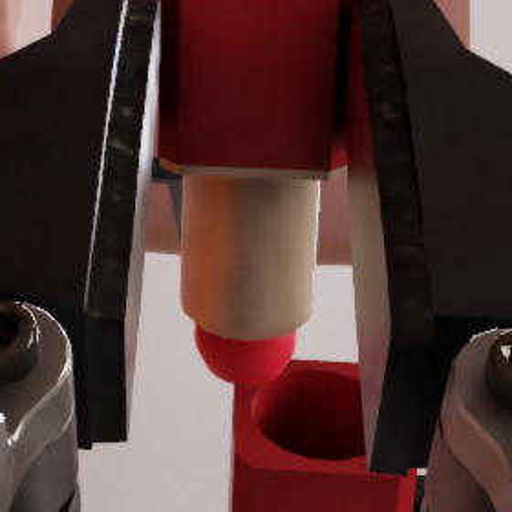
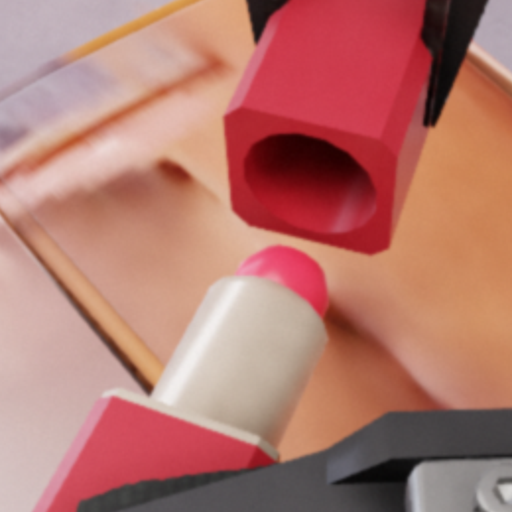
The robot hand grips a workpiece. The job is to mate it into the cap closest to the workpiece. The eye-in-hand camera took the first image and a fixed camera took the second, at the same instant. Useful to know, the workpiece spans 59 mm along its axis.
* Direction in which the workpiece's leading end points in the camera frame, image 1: [-0.01, 0.97, 0.23]
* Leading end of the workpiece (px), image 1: (244, 375)
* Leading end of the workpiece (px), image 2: (297, 260)
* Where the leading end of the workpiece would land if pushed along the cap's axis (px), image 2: (307, 235)
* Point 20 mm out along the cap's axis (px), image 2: (257, 316)
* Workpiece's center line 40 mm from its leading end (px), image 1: (255, 53)
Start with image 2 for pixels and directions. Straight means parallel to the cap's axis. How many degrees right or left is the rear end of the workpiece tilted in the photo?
5° left.
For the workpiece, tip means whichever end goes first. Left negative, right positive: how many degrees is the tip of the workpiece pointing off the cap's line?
5°
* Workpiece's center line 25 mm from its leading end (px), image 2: (214, 423)
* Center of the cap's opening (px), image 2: (309, 185)
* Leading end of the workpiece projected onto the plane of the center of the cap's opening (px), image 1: (242, 406)
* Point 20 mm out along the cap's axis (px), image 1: (332, 265)
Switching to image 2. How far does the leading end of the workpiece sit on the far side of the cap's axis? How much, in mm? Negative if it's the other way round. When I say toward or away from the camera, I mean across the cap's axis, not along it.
9.1
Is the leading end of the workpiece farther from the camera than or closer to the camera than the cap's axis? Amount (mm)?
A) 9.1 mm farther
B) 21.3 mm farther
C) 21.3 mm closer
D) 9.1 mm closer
A
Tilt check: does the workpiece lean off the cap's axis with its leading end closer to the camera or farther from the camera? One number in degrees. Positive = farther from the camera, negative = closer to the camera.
-2
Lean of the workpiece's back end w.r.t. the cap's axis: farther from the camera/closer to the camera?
Farther
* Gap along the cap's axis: 4.3 mm
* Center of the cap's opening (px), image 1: (321, 413)
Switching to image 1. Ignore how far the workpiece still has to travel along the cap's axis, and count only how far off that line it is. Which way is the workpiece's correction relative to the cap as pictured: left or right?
Right
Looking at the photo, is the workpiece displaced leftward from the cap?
Yes
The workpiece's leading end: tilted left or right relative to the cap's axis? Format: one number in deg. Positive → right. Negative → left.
1
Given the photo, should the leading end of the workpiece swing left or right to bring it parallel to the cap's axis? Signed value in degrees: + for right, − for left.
-1
